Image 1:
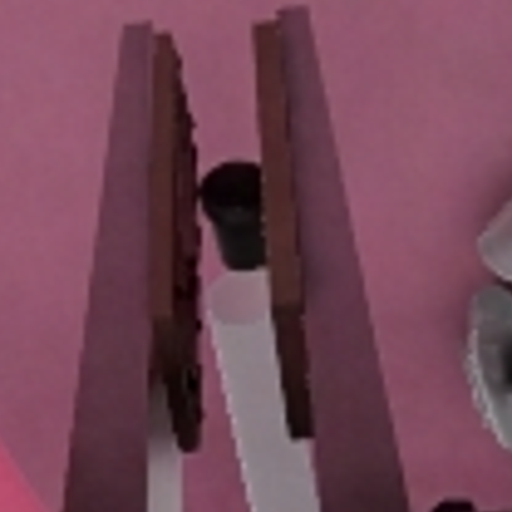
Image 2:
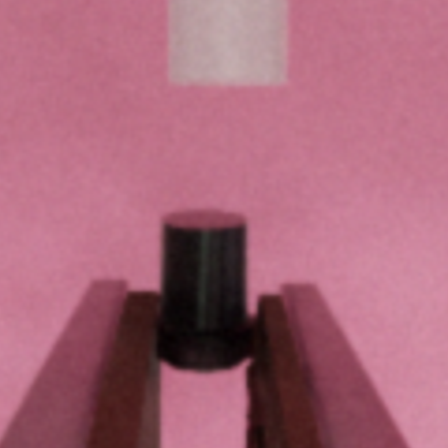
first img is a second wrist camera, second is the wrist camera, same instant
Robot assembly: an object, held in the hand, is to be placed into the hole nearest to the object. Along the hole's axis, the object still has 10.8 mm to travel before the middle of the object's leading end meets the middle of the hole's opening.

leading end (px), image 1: [247, 250]
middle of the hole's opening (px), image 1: [242, 296]
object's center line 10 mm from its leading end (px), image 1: [236, 192]
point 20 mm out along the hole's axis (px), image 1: [220, 184]
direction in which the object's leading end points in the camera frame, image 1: [0.07, 0.75, 0.66]
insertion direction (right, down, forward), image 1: [0.08, 0.75, 0.65]
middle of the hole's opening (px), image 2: [227, 81]
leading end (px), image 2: [204, 219]
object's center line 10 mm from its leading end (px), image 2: [203, 335]
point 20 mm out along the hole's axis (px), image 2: [226, 316]
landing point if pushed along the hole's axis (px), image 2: [204, 83]
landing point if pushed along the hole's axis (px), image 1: [258, 308]
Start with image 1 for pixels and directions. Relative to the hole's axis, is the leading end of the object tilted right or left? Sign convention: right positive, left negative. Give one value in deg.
0
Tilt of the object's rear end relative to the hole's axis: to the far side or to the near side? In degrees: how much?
0°
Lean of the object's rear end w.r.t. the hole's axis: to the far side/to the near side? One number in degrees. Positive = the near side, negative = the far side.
0
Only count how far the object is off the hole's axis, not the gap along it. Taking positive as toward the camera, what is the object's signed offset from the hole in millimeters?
+2.6 mm
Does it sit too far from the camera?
No.
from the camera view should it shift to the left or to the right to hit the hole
to the left
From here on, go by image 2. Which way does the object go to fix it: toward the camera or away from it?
Away from the camera, 2.5 mm.
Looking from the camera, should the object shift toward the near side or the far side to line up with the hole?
Far side
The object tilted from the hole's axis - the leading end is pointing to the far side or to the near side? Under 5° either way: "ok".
ok
